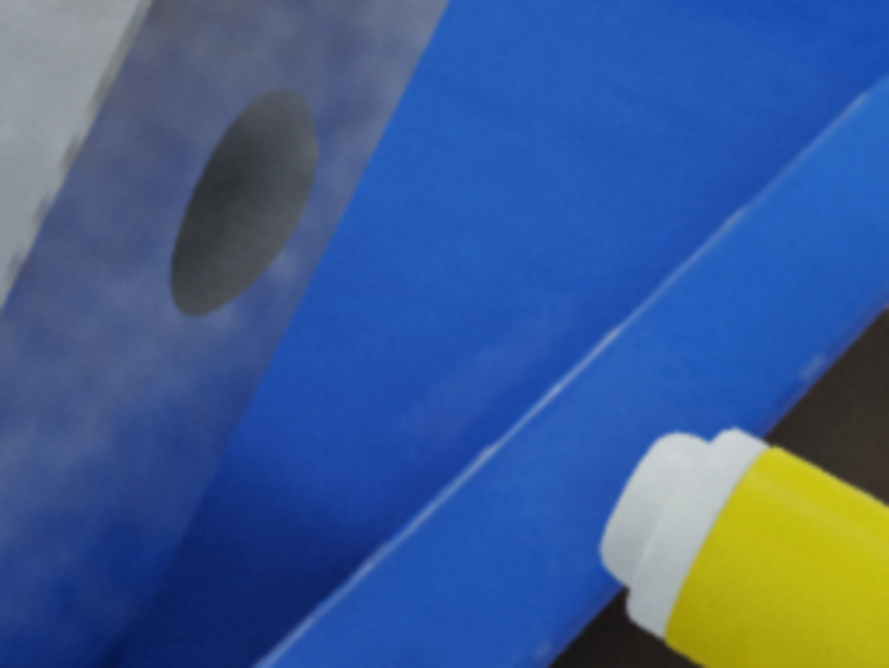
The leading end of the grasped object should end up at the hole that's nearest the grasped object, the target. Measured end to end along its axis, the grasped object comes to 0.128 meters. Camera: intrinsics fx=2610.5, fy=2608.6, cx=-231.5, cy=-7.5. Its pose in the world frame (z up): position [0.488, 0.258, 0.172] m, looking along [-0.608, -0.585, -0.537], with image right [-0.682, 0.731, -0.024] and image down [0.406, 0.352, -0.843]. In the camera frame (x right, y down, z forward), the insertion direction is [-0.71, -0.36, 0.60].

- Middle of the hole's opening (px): [246, 204]
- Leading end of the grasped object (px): [632, 492]
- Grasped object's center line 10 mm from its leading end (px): [768, 568]
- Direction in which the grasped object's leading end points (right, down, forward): [-0.75, -0.42, 0.51]
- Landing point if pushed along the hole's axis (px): [194, 263]

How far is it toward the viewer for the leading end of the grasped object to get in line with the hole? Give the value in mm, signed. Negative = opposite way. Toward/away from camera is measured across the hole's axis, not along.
-3.4

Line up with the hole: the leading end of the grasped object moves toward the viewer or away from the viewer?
Away

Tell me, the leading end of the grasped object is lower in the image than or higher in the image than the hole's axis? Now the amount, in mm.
6.1 mm lower

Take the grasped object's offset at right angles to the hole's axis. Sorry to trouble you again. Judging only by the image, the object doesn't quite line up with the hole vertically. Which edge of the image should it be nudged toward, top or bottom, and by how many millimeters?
Top, 6.1 mm

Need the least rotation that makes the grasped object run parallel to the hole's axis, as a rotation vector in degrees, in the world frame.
[6, 0, -3]

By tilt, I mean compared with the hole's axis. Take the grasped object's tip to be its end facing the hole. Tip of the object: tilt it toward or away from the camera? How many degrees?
Away, 6.3°

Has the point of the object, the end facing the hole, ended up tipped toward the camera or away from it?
Toward the camera

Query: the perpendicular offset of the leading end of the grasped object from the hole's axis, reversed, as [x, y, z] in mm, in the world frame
[-6.6, 0.2, 2.2]

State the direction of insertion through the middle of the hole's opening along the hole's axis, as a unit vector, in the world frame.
[-0.02, -1.00, 0.00]

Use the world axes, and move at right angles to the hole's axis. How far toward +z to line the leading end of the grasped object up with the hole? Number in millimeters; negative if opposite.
2.2

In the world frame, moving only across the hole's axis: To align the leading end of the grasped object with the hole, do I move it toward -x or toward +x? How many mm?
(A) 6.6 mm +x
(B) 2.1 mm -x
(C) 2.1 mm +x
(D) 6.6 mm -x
D
